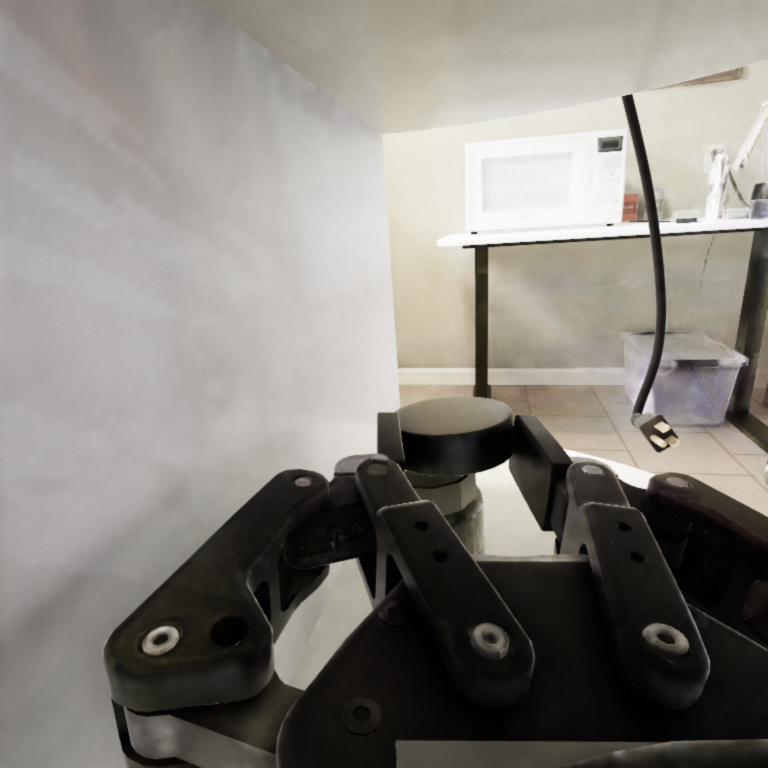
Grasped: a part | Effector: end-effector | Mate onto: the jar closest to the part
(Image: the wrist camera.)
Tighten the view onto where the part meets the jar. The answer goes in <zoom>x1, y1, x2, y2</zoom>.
<zoom>290, 290, 570, 570</zoom>
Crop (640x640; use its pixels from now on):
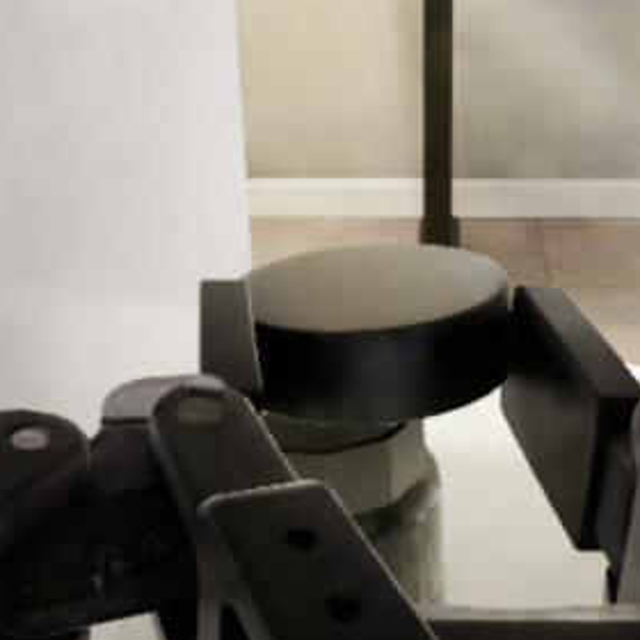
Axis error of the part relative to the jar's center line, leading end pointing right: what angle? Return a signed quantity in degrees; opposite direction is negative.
3
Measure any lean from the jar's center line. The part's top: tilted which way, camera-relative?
Away from the camera.
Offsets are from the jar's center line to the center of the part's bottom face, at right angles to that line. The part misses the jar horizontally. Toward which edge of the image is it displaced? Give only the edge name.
right
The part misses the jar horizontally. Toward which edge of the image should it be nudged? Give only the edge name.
left
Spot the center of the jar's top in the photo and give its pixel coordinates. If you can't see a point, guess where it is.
(305, 393)
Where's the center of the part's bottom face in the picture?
(369, 367)
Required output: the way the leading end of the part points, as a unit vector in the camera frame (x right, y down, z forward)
[0.12, 0.96, 0.24]
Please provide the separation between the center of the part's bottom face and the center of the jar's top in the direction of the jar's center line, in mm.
4.5 mm
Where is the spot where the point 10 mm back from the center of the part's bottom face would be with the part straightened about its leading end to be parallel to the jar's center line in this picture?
(368, 309)
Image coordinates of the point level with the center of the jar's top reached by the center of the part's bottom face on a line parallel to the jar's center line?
(370, 393)
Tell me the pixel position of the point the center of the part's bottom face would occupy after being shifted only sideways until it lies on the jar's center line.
(304, 368)
